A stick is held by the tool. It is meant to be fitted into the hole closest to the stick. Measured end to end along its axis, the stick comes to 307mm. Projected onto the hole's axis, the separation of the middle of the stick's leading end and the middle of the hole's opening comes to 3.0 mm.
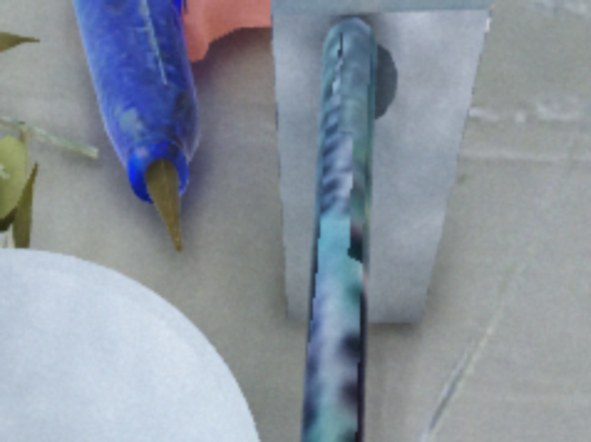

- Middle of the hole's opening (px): (359, 85)
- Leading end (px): (349, 53)
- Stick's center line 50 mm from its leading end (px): (339, 276)
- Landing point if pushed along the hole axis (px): (350, 39)

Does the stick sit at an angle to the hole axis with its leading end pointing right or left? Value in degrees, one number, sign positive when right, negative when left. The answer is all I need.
-0.6

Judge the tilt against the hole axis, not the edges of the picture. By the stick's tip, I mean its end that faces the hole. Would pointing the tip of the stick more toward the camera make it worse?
No

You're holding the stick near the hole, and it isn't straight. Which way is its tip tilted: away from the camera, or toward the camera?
away

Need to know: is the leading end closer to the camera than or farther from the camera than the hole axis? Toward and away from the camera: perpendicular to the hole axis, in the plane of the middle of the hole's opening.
Closer

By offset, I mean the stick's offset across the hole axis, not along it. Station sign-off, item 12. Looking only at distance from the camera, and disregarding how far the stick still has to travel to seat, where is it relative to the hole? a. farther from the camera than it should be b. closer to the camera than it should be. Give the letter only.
b
